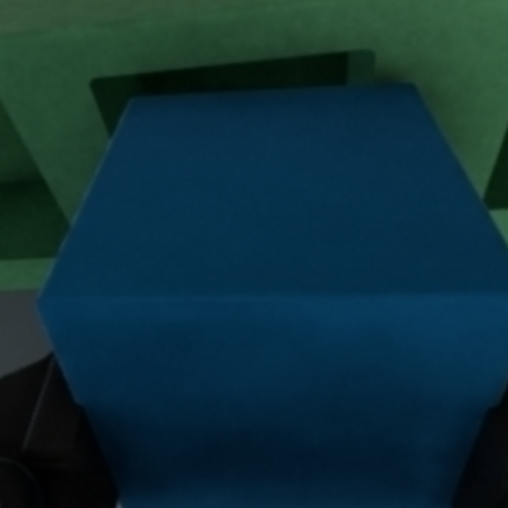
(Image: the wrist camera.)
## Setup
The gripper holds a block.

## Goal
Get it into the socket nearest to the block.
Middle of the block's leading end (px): (271, 205)
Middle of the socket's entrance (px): (242, 171)
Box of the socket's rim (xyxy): [86, 47, 376, 252]
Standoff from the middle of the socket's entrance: 7.7 mm
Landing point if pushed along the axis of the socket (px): (270, 178)
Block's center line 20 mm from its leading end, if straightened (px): (274, 291)
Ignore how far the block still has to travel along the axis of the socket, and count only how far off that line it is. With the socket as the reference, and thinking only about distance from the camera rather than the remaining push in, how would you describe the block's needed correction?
Closer to the camera
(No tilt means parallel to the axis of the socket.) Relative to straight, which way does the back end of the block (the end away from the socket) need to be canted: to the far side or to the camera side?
Far side
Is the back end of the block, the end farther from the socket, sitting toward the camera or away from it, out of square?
Toward the camera
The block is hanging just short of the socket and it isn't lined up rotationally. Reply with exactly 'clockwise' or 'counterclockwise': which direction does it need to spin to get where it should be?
counterclockwise
